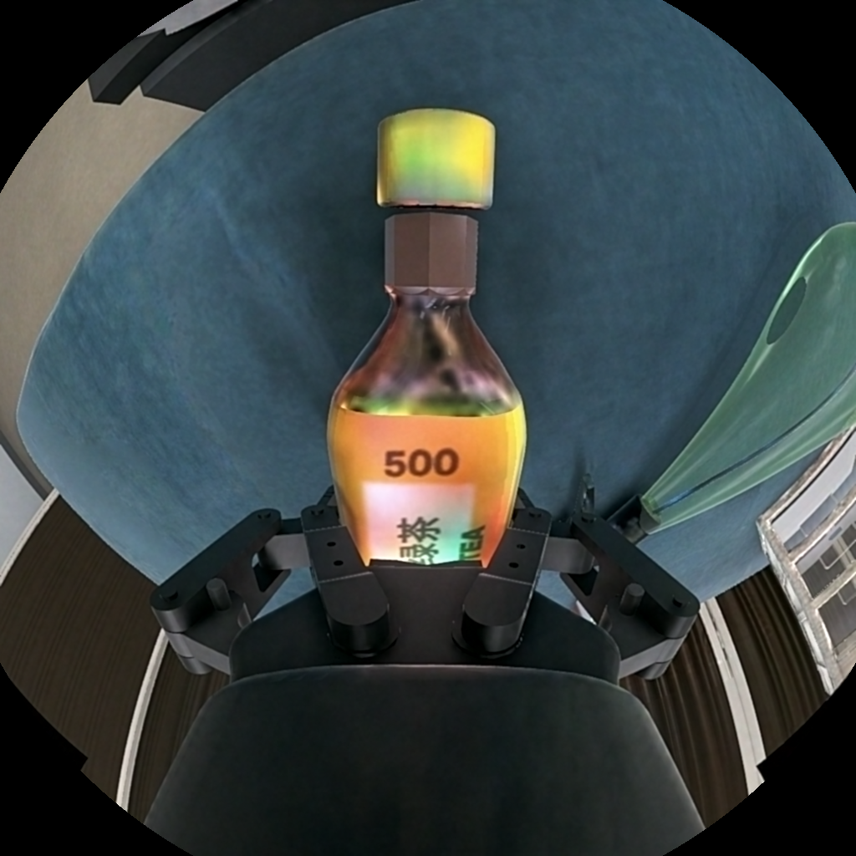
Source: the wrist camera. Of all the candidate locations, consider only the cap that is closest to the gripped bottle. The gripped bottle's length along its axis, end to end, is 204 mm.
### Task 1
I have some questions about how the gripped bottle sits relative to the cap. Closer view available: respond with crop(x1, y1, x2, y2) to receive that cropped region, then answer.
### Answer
crop(190, 110, 560, 480)
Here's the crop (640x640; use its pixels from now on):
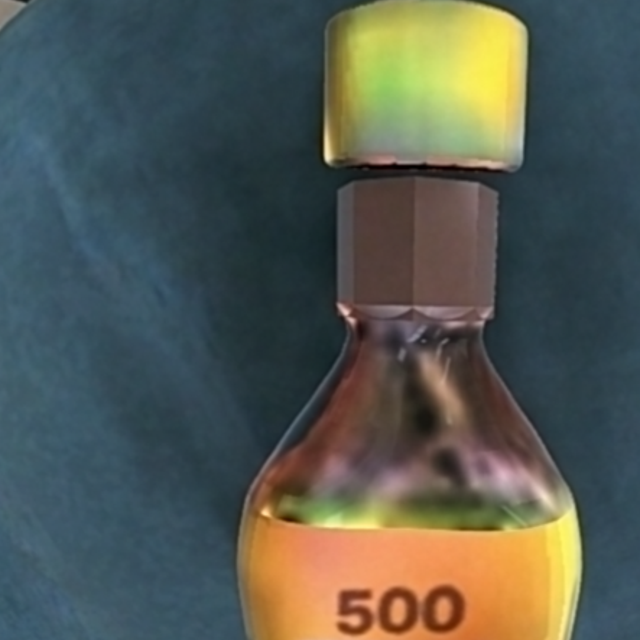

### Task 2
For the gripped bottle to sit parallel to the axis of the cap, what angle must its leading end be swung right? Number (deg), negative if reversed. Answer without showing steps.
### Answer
0

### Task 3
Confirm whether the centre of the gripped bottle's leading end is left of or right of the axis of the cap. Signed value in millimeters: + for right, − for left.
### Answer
-0.9

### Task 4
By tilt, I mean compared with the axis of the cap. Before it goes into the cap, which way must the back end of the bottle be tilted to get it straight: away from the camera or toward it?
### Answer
The back end must be tilted 8° away from the camera.

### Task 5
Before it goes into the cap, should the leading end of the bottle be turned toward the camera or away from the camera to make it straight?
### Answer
toward

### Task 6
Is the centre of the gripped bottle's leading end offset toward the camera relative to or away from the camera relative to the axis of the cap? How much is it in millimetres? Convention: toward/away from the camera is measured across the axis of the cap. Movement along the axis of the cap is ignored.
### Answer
Hard to tell from this view: probably between 17.0 mm toward and 12.0 mm away. I'd look again from closer, or from another side.

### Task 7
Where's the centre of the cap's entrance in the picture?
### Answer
(423, 166)

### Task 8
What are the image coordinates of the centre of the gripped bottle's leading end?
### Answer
(417, 189)

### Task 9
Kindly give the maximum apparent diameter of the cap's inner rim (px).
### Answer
172

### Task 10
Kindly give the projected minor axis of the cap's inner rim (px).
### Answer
7

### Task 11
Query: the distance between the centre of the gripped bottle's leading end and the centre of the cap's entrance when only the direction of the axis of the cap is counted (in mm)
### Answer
4.0

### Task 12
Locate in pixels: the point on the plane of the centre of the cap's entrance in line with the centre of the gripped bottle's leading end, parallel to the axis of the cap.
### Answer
(418, 167)
